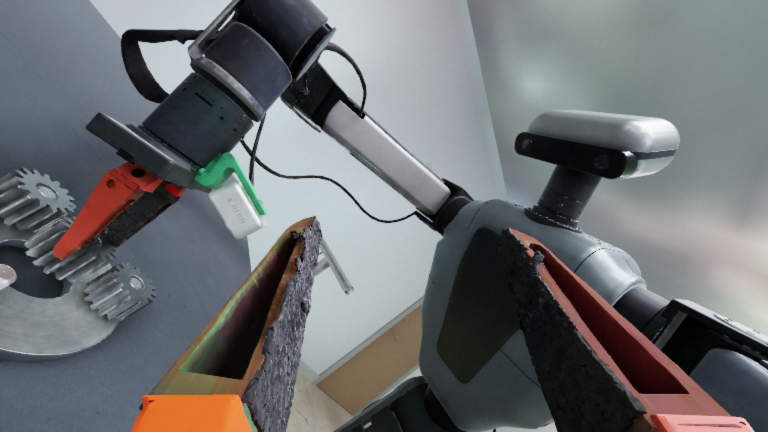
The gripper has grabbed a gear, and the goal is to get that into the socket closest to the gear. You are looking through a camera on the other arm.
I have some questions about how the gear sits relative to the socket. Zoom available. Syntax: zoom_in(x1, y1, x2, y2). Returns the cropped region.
zoom_in(0, 210, 120, 330)
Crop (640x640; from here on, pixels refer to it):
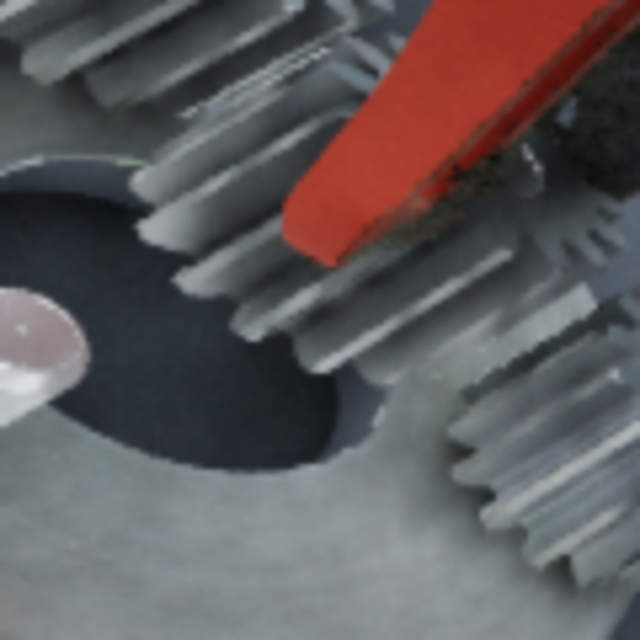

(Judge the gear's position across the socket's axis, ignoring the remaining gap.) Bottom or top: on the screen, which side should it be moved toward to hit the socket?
top

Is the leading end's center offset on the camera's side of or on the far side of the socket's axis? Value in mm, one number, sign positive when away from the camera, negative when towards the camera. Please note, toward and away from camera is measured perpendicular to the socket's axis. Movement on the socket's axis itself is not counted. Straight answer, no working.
1

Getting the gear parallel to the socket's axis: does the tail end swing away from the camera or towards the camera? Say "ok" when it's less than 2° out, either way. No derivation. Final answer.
towards

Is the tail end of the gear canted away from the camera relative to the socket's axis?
yes
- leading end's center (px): [307, 264]
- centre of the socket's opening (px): [191, 312]
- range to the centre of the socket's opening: 33.1 cm
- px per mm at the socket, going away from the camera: 6.1
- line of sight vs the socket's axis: 55°

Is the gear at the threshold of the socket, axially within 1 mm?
no
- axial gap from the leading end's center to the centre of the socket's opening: 13 mm
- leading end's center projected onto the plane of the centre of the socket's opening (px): [209, 321]
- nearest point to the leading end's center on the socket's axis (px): [289, 255]
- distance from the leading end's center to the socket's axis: 2 mm
